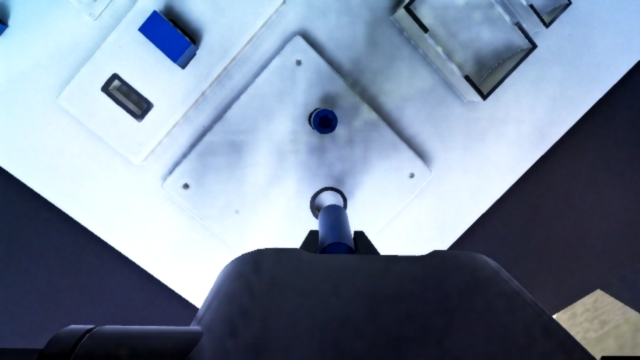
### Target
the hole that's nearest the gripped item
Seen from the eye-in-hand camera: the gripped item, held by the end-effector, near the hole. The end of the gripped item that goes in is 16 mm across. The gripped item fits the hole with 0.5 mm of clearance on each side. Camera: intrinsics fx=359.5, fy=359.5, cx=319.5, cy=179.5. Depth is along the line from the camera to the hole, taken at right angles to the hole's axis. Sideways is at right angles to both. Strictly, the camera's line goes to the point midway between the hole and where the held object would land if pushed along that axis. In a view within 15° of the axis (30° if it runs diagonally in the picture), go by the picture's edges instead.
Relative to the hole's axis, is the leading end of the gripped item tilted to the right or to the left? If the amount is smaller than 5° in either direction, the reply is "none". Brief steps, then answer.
Leading end at x=333, y=217
30 mm back along its center line: x=335, y=240
If it were straight, that would be at x=342, y=239
The difference has a component of 7.5 px to the left
At about 2.17 px/mm, that's 7.5 / 2.17 = 3.5 mm
Its rear end leans asin(3.5 / 30) = 7° that way, so its leading end points to the right
Answer: Right

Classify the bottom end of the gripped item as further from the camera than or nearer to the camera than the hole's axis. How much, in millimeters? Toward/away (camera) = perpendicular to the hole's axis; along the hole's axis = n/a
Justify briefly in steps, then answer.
Leading end at x=333, y=217, hole at x=329, y=205
Gap along the axis ≈ 14.2 mm
Pushed straight in, it lands at x=329, y=210
Its miss has a component of 4.6 px further from the camera
Scale that way ≈ 1.64 px/mm
Offset = 4.6 / 1.64 = 2.8 mm
Answer: 2.8 mm further

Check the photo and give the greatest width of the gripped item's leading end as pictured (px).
29

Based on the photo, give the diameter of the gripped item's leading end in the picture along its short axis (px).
28

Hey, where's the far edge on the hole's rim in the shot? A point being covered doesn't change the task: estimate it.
x=334, y=217

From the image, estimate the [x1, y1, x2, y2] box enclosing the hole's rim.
[314, 190, 343, 219]

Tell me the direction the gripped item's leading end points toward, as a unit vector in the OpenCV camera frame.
[0.00, -0.25, 0.97]

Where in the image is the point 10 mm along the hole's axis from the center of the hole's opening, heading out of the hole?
x=331, y=210

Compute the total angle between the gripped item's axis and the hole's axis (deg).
7
